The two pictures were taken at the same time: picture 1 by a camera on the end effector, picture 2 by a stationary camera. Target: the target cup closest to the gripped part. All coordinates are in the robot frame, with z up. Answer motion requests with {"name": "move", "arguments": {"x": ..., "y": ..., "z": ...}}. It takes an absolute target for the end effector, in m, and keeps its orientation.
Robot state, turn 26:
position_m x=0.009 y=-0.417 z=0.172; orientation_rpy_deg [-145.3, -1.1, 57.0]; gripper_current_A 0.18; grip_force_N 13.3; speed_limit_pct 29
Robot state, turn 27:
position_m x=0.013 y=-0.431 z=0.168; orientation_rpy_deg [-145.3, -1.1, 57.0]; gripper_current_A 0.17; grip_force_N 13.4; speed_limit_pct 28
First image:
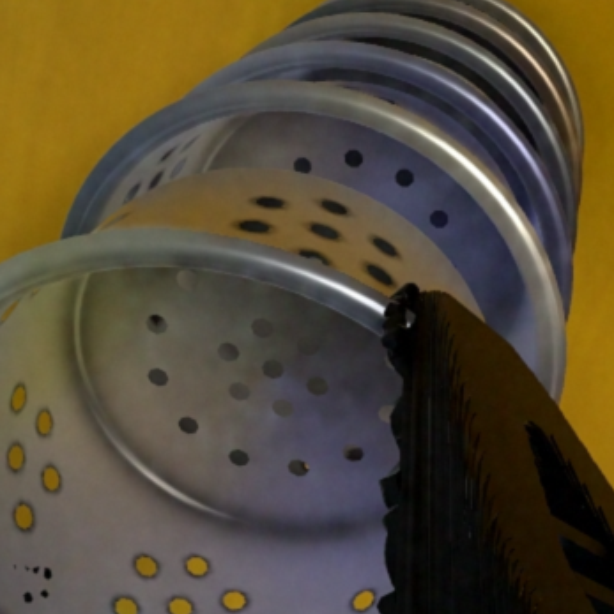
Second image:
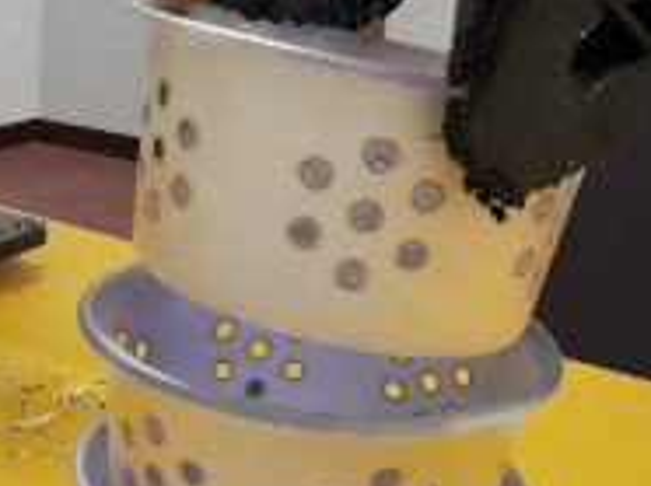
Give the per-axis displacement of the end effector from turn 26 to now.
x=0.004 y=-0.014 z=-0.004
